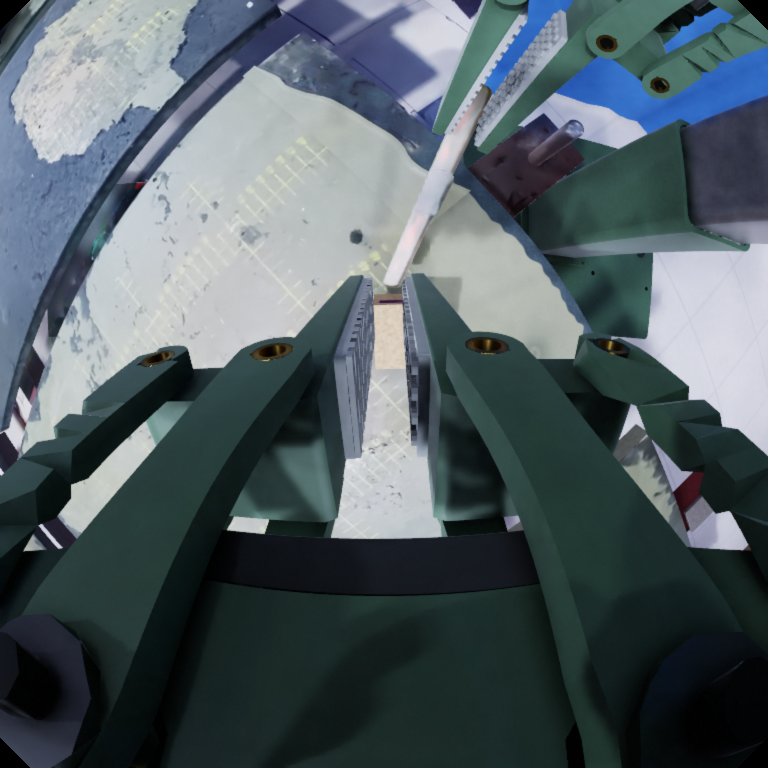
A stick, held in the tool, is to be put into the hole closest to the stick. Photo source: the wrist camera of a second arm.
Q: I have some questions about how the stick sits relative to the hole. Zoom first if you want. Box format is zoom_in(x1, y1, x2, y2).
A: zoom_in(340, 210, 450, 320)
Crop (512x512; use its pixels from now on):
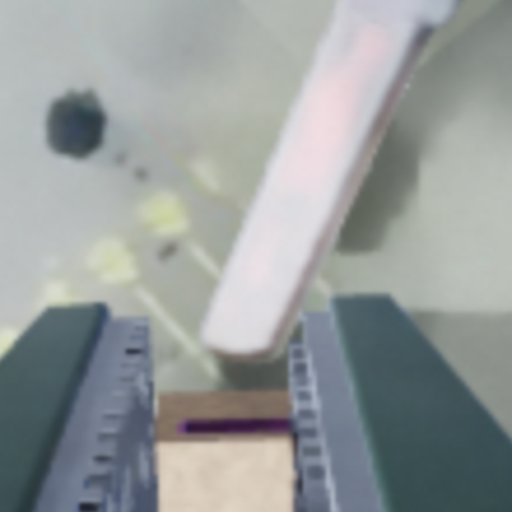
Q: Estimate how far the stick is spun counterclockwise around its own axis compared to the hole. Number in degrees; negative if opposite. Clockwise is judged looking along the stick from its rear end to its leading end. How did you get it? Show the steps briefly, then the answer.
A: Across its leading end, its midline runs from (198, 351) to (269, 364)
Matched to the hole, that would run from (198, 348) to (269, 368)
So it's rolled about 9° counterclockwise
Answer: 9
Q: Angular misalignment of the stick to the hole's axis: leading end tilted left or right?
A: Left
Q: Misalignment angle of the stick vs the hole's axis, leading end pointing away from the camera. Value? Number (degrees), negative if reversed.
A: 26
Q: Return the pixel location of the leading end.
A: (234, 358)
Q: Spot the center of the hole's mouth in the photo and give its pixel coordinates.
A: (238, 425)
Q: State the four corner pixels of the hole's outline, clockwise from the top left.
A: (185, 421), (291, 418), (293, 430), (184, 433)
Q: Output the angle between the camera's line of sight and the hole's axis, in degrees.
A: 72°
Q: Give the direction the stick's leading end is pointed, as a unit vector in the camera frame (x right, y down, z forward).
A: [-0.30, 0.53, 0.80]
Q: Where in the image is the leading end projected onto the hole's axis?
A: (236, 358)
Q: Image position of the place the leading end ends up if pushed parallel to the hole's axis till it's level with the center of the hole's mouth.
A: (236, 426)
